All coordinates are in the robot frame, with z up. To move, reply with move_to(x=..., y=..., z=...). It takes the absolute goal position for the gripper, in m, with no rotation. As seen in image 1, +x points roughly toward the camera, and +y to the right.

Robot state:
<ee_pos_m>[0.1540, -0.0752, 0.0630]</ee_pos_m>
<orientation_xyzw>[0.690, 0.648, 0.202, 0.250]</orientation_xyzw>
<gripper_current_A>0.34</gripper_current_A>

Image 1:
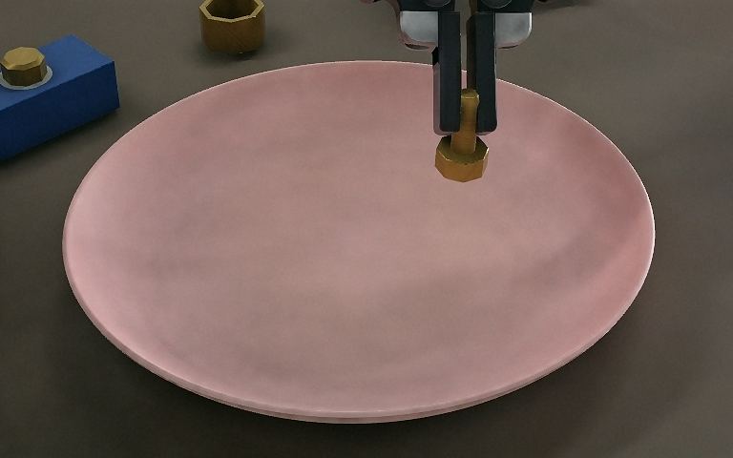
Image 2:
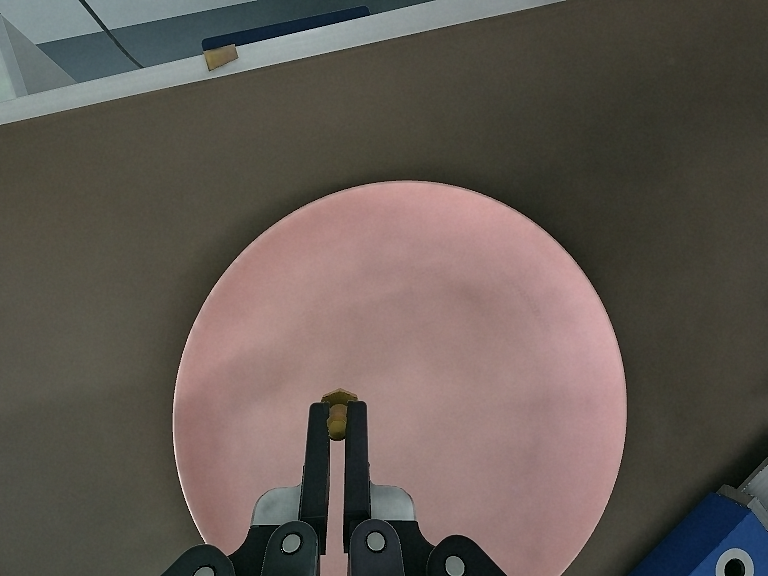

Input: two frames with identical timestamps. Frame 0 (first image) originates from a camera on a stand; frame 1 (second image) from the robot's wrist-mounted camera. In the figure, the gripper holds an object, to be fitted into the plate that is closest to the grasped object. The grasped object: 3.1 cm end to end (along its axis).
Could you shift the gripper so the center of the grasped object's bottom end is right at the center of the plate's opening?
move_to(x=0.1474, y=-0.1092, z=0.0448)
